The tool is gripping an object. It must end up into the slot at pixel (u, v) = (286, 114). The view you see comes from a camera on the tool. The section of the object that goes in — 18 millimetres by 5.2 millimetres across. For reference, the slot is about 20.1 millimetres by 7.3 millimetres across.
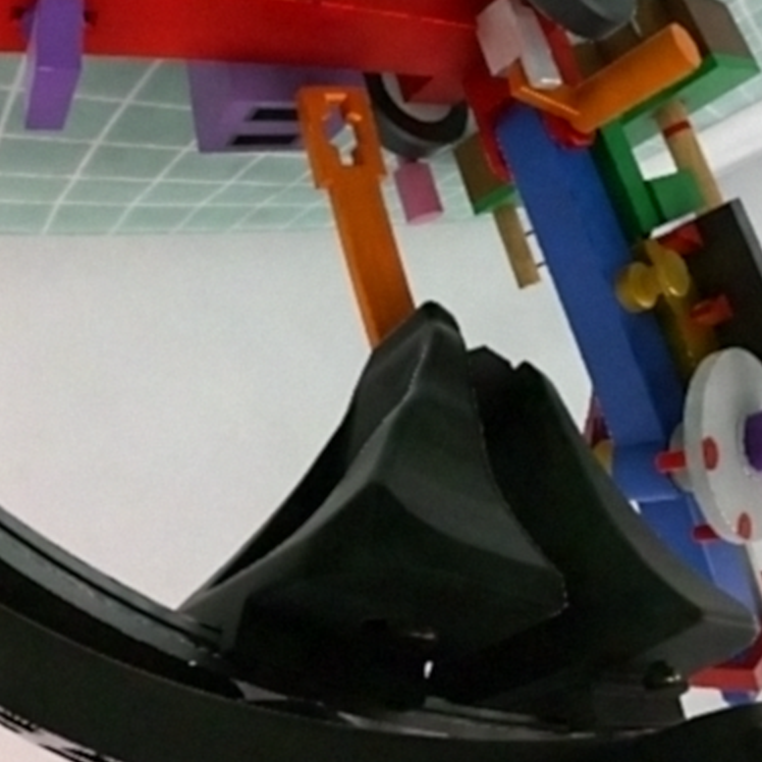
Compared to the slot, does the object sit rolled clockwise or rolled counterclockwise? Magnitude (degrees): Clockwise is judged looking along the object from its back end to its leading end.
5° counterclockwise
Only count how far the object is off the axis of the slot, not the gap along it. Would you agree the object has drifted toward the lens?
Yes
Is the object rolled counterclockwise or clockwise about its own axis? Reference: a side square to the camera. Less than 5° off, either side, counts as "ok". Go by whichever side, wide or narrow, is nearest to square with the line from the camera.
clockwise
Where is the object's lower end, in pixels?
x=330, y=91
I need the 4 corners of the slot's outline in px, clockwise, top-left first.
x=258, y=108, x=323, y=109, x=312, y=121, x=248, y=120
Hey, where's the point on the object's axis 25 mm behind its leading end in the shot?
x=352, y=183
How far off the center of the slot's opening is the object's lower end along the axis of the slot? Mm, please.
2.9 mm
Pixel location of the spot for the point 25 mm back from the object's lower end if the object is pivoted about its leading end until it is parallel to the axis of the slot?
x=354, y=183
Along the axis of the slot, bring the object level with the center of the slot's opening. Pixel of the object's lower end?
x=327, y=81
